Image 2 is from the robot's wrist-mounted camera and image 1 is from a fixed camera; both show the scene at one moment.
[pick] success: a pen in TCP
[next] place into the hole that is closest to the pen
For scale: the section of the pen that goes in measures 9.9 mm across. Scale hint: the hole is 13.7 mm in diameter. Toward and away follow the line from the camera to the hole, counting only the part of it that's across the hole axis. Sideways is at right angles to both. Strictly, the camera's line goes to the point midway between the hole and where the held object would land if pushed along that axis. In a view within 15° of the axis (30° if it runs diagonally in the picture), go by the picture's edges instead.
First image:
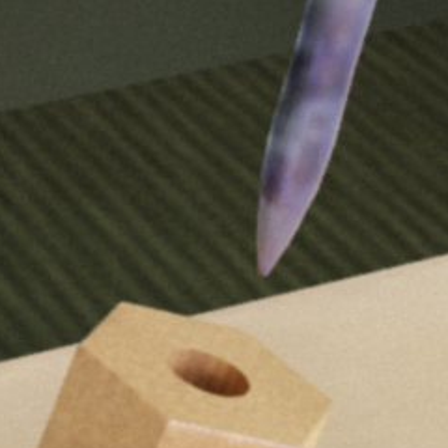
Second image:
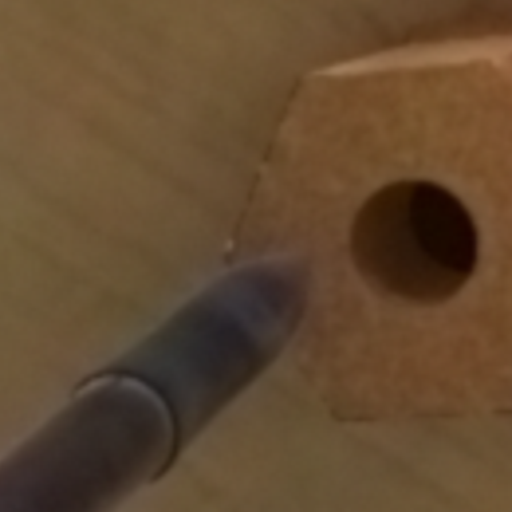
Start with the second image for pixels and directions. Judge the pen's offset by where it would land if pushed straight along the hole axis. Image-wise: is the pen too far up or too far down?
Too far up
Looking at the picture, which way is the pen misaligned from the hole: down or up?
Up
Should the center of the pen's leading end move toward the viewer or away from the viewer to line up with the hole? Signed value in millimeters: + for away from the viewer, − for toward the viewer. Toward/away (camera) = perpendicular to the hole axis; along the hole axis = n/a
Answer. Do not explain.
-5.4
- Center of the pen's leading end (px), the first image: (262, 273)
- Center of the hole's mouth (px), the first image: (208, 372)
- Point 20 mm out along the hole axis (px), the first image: (254, 259)
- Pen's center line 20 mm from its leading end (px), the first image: (297, 153)
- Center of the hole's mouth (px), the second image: (413, 244)
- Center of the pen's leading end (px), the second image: (305, 262)
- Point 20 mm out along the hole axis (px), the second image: (356, 277)
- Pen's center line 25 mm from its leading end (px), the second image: (223, 336)
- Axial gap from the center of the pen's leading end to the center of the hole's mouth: 15.8 mm
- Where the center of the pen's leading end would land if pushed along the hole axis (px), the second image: (352, 237)
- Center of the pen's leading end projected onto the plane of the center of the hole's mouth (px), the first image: (226, 362)
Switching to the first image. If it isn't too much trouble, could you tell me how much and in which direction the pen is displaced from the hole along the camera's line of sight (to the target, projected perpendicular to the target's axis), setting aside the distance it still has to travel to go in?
6.2 mm away from the camera
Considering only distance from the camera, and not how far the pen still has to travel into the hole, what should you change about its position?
Move it closer to the camera
